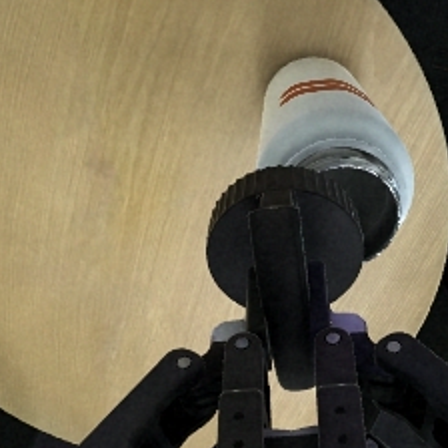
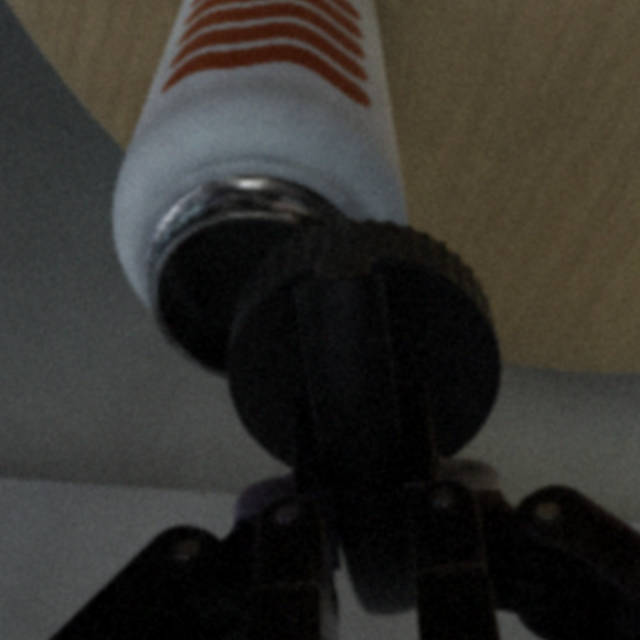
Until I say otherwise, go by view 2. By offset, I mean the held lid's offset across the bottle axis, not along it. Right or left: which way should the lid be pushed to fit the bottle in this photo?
It should be pushed to the left.
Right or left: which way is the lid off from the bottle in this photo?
It's off to the right.
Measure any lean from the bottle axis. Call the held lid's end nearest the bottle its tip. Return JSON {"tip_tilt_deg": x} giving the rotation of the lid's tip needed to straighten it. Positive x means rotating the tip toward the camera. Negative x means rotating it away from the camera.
{"tip_tilt_deg": 6}
